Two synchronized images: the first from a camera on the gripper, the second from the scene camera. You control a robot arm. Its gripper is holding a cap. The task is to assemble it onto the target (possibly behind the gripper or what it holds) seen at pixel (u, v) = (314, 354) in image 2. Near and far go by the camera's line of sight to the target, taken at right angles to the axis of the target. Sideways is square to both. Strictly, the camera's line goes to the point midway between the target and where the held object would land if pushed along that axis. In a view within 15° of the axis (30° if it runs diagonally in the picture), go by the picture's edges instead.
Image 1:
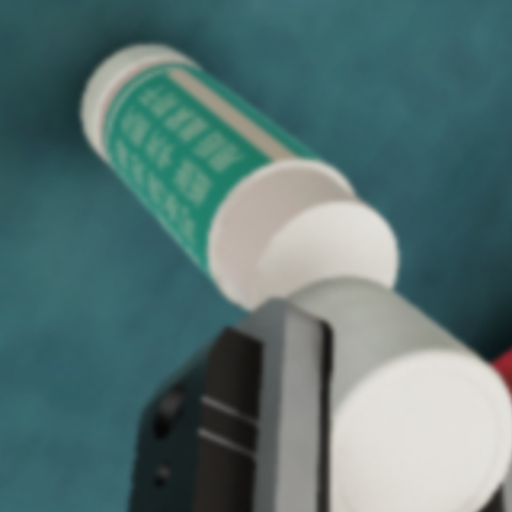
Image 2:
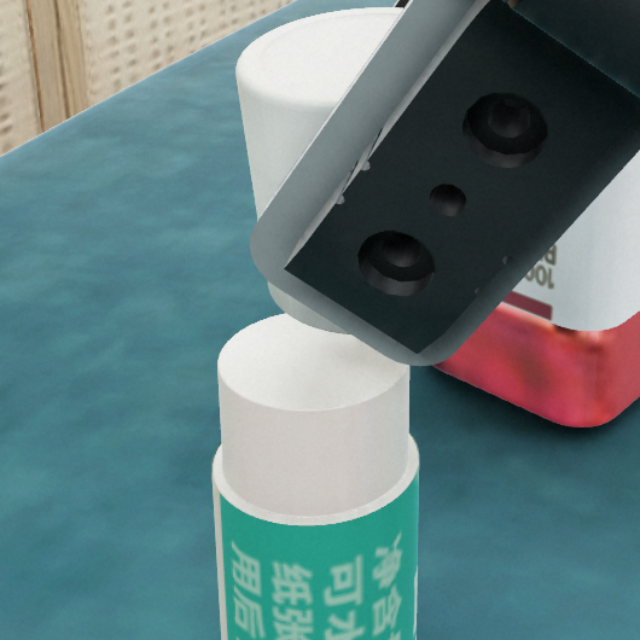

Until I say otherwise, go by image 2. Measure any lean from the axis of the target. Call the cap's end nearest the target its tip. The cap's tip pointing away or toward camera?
away
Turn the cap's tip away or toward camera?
toward
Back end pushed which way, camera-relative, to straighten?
Away from the camera.
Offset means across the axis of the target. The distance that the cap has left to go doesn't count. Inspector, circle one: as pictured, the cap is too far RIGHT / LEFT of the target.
Right
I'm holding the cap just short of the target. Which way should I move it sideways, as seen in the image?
Left.
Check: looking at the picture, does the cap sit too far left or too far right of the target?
Too far right
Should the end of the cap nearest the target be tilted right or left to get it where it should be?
left
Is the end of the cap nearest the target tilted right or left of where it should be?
right
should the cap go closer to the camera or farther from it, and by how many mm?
farther from the camera, 2.7 mm
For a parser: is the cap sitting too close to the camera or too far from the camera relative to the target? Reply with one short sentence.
It is too close to the camera.
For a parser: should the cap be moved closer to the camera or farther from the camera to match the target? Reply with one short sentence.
It should be moved farther from the camera.
